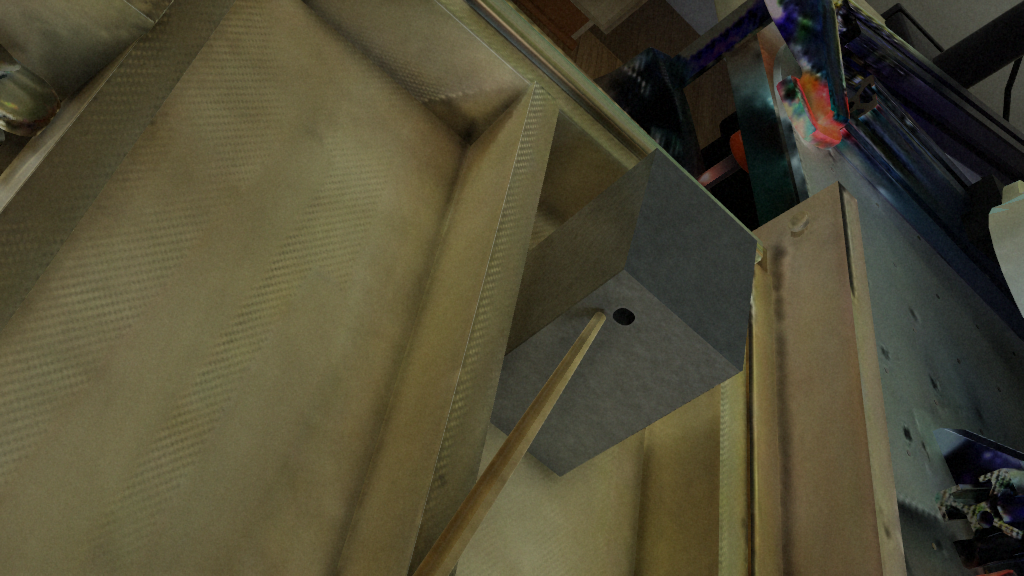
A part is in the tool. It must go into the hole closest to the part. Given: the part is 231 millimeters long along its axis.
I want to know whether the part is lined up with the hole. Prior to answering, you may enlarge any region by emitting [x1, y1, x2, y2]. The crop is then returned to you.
[540, 270, 670, 400]
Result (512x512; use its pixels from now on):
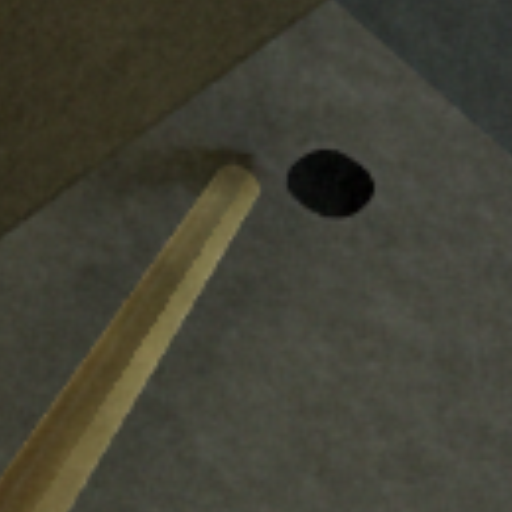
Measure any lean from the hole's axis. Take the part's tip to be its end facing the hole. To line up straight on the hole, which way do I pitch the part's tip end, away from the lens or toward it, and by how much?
Away from the lens, 3.8°
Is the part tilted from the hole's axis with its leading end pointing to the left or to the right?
right
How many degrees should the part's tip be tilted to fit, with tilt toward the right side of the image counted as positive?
-12.4°
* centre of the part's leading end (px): (238, 183)
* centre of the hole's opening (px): (330, 184)
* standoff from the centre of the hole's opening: 1.5 mm
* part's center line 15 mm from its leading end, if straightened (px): (192, 343)
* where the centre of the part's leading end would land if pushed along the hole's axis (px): (242, 168)
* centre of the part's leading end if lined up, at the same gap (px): (326, 199)
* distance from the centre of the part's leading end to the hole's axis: 5.5 mm
